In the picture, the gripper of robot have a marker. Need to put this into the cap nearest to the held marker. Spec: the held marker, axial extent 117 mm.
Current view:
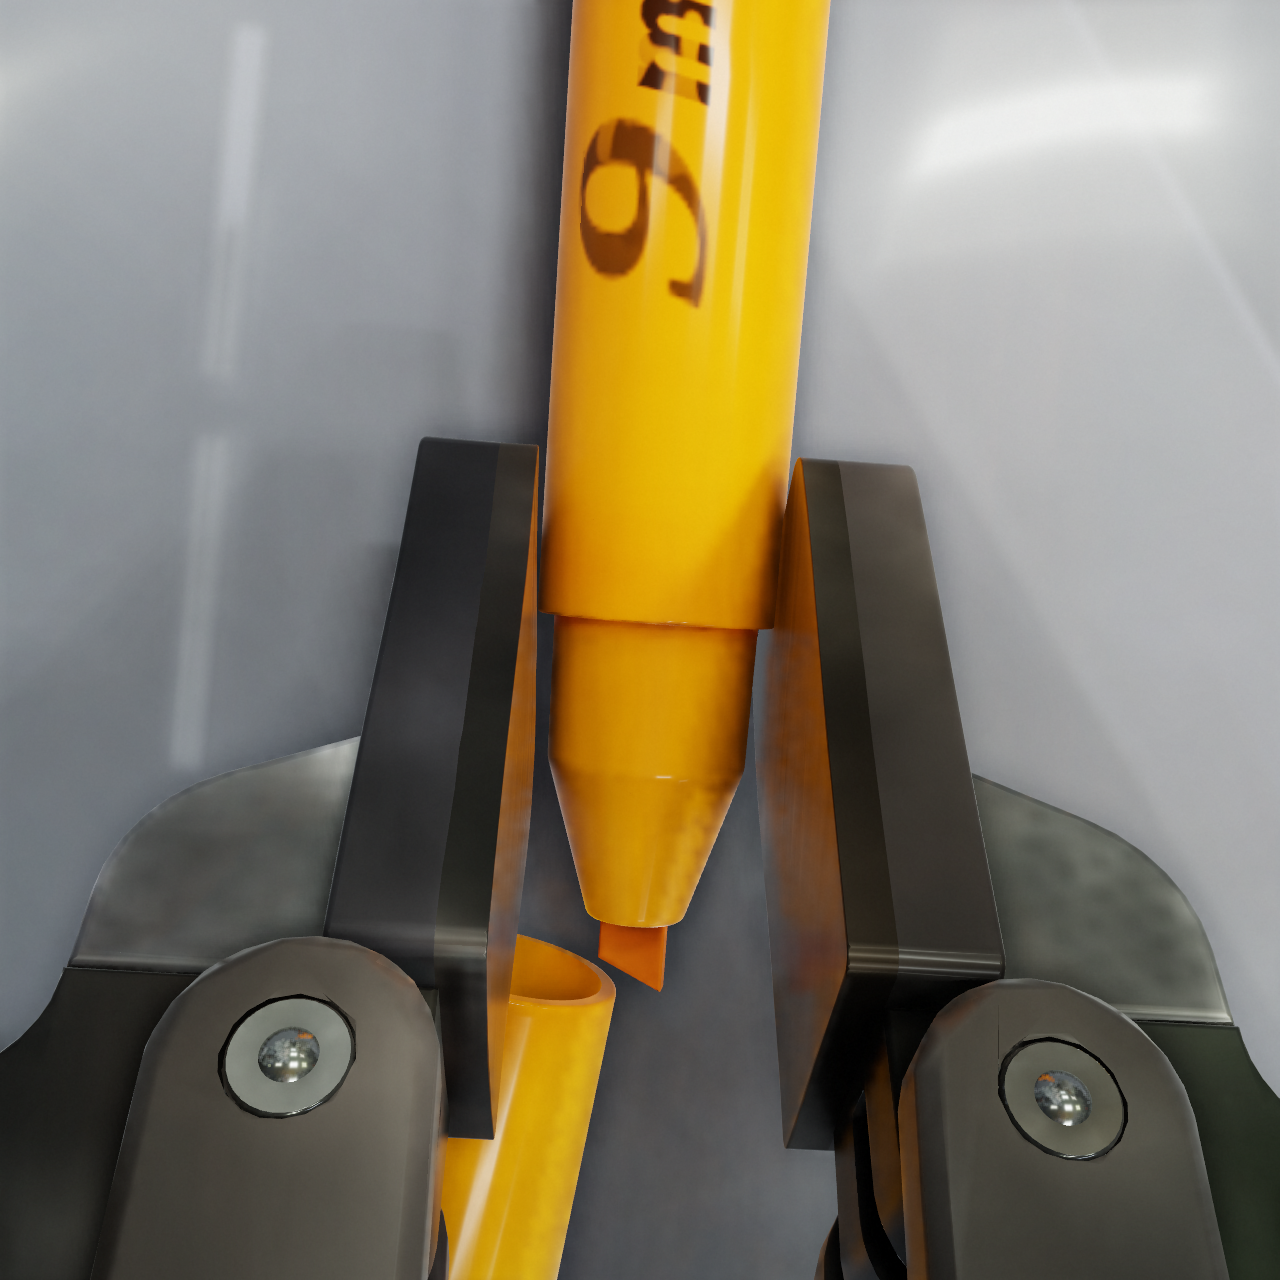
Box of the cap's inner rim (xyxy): [419, 929, 601, 1000]
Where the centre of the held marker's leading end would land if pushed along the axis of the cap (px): (632, 1005)
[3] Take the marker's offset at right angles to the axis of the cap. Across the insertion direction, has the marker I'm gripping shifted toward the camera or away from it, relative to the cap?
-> It has shifted toward the camera.
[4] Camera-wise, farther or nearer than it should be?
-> Nearer
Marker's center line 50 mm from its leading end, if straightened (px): (816, 296)
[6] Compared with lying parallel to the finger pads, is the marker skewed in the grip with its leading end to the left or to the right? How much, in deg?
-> 0°
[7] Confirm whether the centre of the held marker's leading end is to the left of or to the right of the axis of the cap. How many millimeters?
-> Right, 9 mm
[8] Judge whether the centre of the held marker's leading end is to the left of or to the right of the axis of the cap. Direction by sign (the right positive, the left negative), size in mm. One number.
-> 9
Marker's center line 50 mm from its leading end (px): (689, 275)
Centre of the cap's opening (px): (510, 963)
